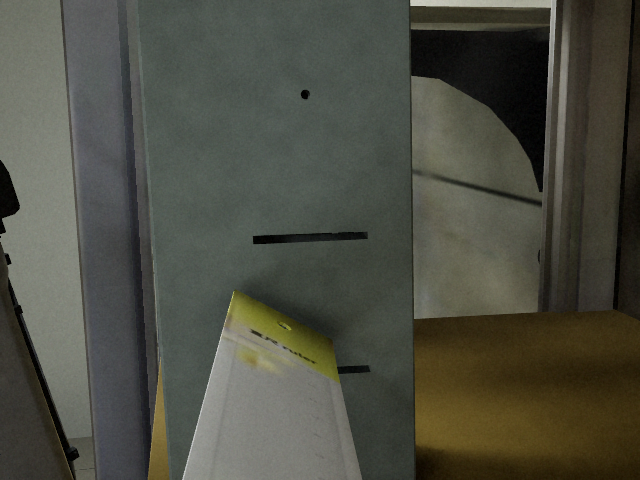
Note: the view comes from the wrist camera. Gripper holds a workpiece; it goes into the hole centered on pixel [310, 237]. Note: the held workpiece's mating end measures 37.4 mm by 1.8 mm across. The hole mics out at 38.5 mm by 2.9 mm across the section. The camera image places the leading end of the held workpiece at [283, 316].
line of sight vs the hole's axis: 10°
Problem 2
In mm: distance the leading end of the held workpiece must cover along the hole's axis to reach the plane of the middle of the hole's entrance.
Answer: Unclear when looking along the axis: roughly 0 to 17 mm. A side view would settle it.
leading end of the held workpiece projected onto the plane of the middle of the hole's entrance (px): [283, 314]
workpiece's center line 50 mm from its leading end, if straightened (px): [285, 366]
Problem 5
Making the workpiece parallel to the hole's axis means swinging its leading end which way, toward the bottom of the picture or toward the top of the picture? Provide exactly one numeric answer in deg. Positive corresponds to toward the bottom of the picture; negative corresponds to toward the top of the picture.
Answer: 0
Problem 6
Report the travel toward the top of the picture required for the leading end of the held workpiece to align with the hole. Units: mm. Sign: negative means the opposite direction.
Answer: 26
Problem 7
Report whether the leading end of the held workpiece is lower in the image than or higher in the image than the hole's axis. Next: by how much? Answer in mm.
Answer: lower, 26 mm
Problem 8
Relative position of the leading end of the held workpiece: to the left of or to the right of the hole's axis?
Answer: left
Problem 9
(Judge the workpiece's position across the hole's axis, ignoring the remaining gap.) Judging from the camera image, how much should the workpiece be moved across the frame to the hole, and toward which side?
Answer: 9 mm toward the right
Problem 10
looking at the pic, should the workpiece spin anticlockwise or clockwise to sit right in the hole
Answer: anticlockwise
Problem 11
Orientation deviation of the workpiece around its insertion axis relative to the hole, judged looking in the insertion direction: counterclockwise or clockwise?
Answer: clockwise
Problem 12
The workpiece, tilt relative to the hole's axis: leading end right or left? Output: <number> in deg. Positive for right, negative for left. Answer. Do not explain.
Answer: 0
